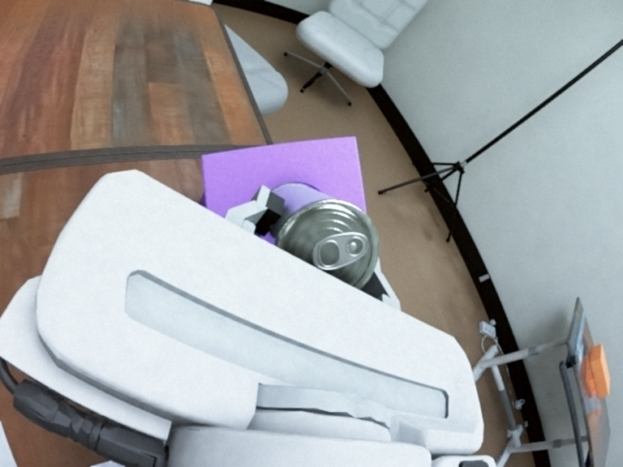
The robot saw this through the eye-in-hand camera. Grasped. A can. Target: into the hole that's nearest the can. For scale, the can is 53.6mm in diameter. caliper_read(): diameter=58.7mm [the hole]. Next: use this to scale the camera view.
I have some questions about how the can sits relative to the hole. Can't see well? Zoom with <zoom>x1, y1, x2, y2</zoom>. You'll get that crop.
<zoom>210, 170, 380, 340</zoom>
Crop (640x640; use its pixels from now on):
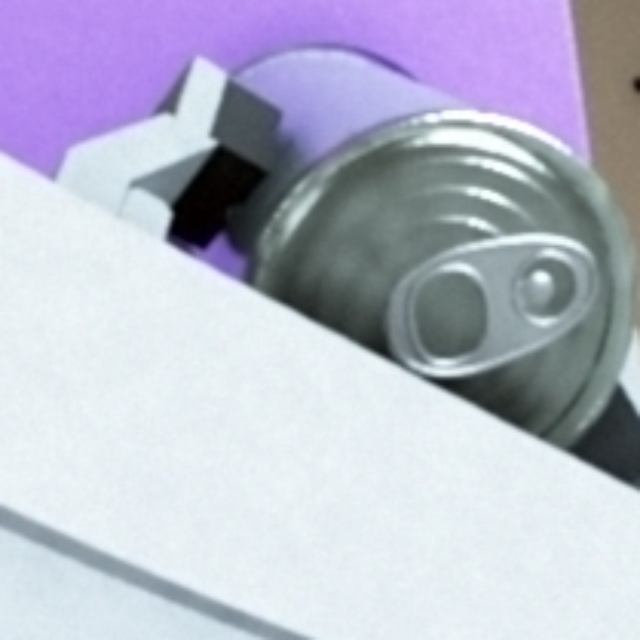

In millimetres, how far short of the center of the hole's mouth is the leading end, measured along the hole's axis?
Unclear from nearly end-on: roughly 4 to 29 mm. A look from the side would help.

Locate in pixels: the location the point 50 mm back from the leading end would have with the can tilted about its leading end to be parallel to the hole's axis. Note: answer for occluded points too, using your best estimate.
(312, 170)

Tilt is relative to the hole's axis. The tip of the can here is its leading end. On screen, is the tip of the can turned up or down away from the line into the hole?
up

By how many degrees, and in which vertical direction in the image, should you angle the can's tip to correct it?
13° down

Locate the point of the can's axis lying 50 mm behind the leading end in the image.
(373, 246)

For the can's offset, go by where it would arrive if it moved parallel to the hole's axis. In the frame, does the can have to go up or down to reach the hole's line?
It has to go down in the frame.

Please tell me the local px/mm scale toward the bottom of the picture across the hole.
5.0

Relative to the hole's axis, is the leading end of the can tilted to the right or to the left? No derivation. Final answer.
Left

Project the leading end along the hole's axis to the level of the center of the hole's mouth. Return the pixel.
(309, 182)

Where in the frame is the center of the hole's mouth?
(321, 187)

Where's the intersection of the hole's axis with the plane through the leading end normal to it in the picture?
(322, 185)

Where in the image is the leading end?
(309, 180)
